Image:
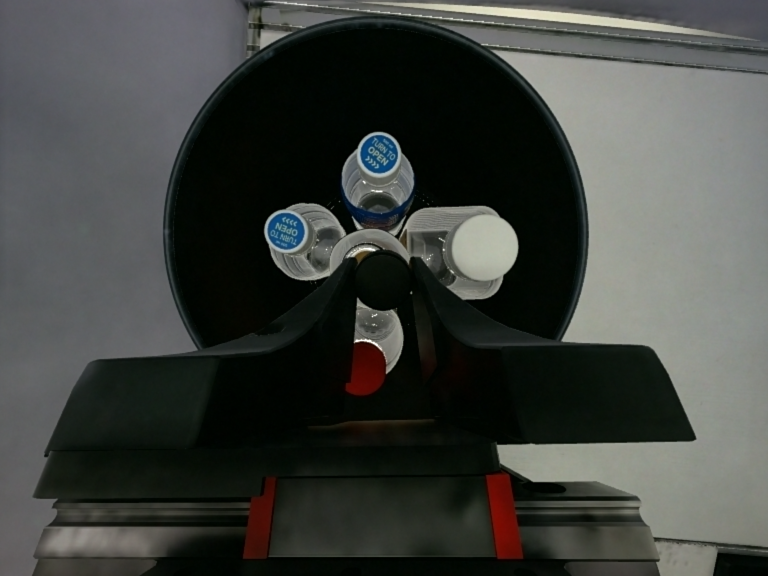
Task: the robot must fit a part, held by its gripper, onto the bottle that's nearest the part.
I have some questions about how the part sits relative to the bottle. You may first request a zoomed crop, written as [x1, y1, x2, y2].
[310, 200, 440, 330]
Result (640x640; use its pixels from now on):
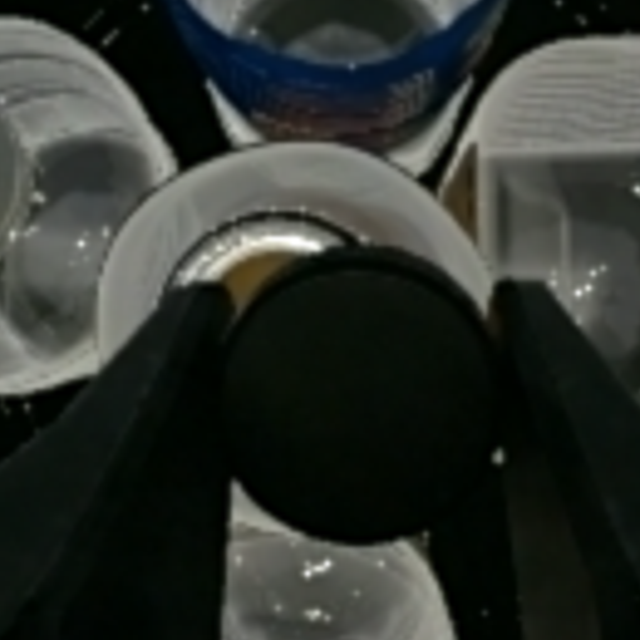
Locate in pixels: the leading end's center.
(360,383)
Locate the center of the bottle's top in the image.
(270,338)
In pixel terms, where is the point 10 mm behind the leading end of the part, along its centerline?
(357,405)
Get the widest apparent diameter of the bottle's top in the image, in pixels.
221
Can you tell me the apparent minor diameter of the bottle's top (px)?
215
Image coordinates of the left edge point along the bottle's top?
(161,338)
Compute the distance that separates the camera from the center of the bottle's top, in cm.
15.2 cm
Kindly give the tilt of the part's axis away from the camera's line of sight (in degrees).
13
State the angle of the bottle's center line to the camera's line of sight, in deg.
4
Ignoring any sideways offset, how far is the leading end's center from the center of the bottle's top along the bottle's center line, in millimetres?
Hard to tell from nearly end-on: probably 0 to 16 mm. A look from the side would help.
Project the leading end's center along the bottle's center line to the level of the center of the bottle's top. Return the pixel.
(361,380)
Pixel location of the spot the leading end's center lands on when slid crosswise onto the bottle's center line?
(264,338)
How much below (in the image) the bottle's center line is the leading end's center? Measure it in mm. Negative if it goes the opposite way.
4.8
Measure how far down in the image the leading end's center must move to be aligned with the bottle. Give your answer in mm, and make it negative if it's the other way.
-4.8
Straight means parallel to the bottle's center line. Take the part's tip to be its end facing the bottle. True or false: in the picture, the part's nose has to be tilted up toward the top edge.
False
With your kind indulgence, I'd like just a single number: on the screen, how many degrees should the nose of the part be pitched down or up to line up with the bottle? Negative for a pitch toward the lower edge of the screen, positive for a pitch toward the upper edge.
-11°
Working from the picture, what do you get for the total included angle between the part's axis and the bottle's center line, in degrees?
11
